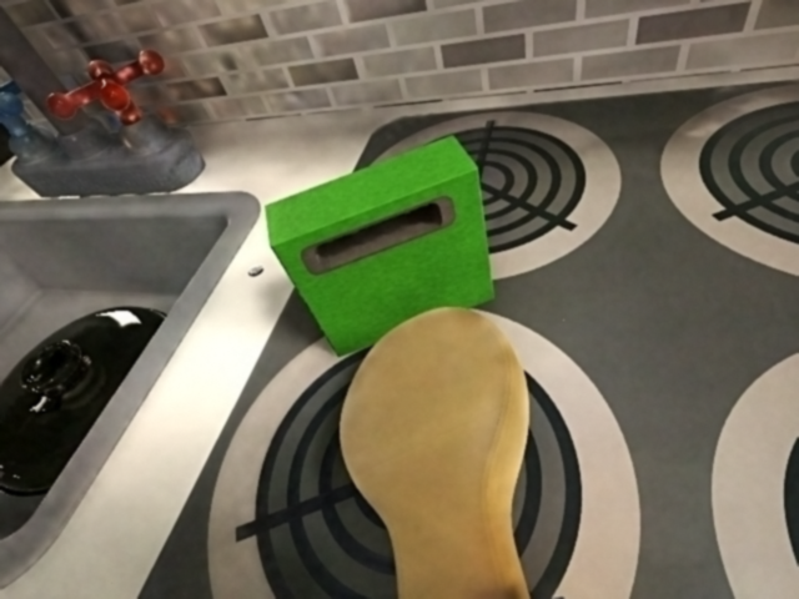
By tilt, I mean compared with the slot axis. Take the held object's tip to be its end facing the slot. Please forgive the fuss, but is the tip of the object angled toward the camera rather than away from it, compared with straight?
No
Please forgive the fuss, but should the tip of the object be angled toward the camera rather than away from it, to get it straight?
Yes
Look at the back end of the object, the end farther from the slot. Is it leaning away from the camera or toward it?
Toward it
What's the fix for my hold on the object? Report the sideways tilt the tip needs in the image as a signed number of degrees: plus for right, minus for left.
-7°
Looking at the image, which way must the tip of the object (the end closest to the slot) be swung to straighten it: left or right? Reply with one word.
left
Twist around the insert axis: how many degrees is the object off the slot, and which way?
13°, counterclockwise
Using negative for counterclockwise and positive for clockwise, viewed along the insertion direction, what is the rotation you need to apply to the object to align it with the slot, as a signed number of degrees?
+13°
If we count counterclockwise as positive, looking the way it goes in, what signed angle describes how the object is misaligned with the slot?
13°
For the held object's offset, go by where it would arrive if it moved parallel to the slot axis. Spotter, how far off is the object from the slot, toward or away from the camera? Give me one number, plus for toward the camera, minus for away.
-18 mm
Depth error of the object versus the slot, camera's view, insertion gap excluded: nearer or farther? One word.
farther
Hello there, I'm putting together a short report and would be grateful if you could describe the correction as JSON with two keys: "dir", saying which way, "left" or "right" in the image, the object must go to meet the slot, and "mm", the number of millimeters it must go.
{"dir": "left", "mm": 1}
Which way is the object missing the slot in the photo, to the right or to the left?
It's missing it to the right.
